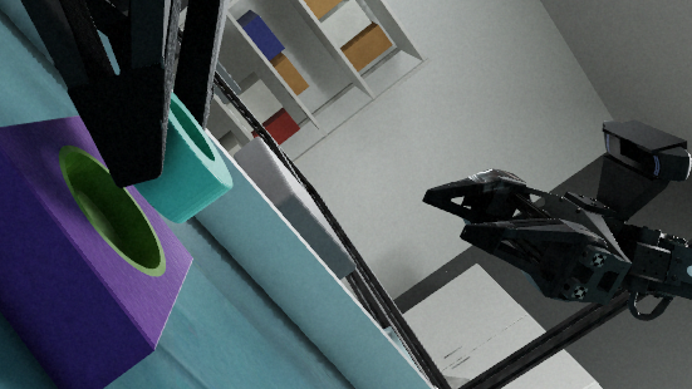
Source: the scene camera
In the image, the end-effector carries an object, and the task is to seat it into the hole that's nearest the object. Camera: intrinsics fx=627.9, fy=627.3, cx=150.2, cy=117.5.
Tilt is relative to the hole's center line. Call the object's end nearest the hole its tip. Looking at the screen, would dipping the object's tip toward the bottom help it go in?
Yes
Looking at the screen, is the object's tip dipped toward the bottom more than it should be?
No
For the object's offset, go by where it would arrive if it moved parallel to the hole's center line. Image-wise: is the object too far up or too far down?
Too far up
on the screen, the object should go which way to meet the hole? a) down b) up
a
